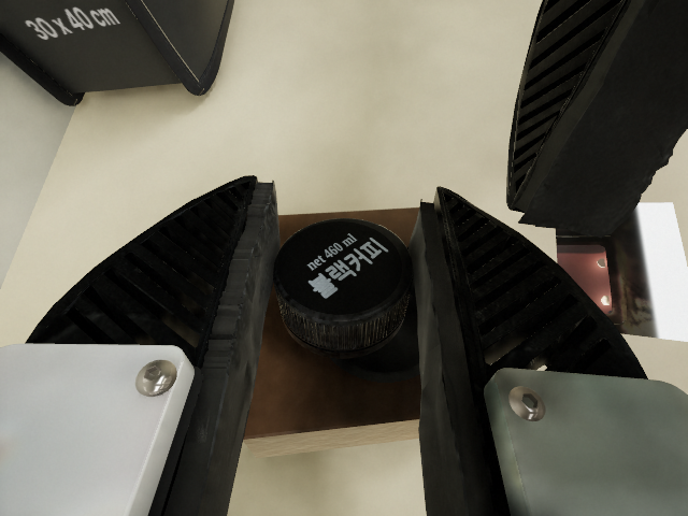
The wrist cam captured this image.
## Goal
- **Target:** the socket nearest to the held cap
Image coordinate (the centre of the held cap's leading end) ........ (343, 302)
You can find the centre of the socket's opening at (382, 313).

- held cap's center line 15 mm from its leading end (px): (344, 272)
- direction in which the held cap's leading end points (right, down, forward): [-0.01, 0.68, 0.73]
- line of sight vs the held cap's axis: 36°
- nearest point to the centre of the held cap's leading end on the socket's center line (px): (385, 302)
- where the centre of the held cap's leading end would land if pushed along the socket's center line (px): (342, 314)
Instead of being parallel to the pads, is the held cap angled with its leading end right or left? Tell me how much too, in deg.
right, 2°
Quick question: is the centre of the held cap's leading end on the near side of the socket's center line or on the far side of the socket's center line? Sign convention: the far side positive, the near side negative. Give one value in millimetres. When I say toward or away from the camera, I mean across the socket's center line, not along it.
-3
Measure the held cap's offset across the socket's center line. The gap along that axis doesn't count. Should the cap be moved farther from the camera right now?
Yes
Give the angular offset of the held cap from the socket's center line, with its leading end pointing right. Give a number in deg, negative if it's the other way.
2
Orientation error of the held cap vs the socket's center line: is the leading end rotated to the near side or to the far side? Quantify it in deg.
near side, 4°
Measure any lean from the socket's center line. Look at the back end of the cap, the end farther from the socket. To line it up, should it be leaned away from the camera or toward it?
Toward it
